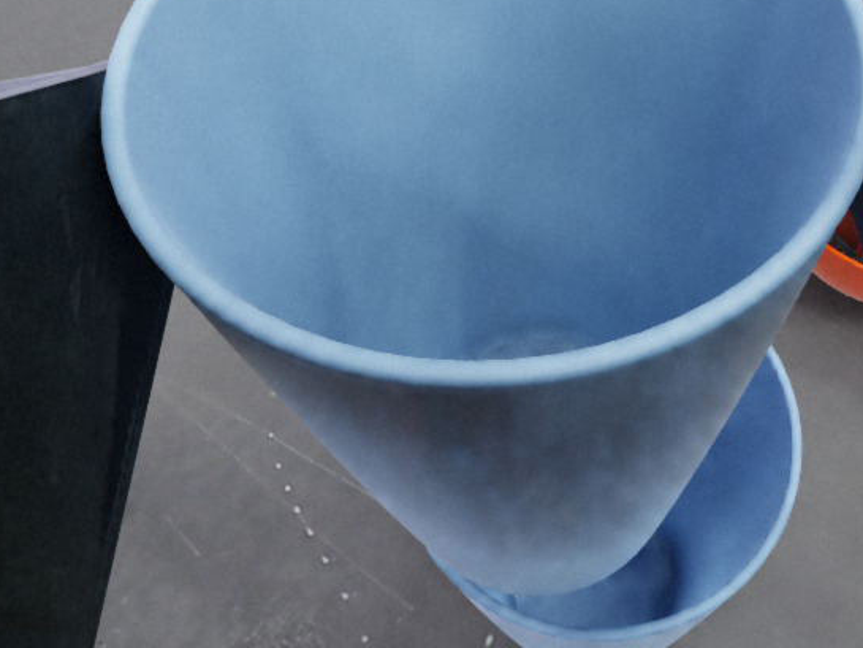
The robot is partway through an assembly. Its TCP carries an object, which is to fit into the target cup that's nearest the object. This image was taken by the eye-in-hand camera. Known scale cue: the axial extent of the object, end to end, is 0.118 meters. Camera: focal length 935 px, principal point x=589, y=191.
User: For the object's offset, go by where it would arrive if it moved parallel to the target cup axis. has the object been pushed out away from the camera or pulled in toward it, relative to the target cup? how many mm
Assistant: pulled in toward the camera, 8.0 mm
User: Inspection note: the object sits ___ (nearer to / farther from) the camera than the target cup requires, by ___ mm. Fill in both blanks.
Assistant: Nearer to, 8.0 mm
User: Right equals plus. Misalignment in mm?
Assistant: -12.5 mm
